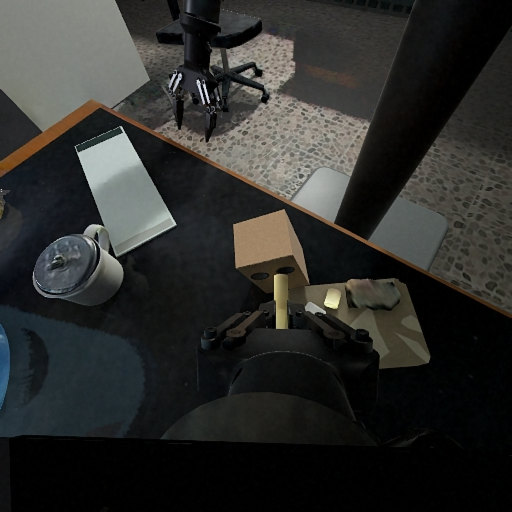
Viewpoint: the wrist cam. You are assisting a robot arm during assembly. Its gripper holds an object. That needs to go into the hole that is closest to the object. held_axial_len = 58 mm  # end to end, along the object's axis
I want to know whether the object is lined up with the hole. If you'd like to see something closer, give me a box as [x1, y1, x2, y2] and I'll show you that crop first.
[240, 250, 340, 350]
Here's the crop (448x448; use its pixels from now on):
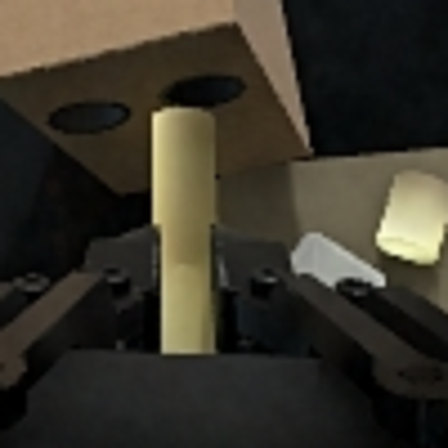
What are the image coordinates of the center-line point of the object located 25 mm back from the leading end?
[184, 226]
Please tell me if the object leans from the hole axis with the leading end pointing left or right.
right
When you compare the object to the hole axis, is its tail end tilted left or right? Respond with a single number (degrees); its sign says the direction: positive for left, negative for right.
7
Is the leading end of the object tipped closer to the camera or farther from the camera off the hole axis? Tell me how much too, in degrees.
2° closer
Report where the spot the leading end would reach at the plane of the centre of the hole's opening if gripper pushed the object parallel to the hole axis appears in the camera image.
[178, 91]
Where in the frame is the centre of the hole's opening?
[202, 92]
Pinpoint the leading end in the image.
[182, 117]
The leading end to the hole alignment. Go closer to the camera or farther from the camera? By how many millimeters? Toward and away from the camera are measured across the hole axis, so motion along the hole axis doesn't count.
Can't tell exactly from this view: probably between 5 mm closer and 7 mm farther. A closer look or another angle would help.
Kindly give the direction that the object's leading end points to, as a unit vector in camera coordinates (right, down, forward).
[0.03, -0.91, 0.40]
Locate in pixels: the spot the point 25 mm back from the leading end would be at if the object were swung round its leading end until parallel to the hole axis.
[198, 224]
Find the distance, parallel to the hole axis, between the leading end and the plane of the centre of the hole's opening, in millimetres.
6 mm
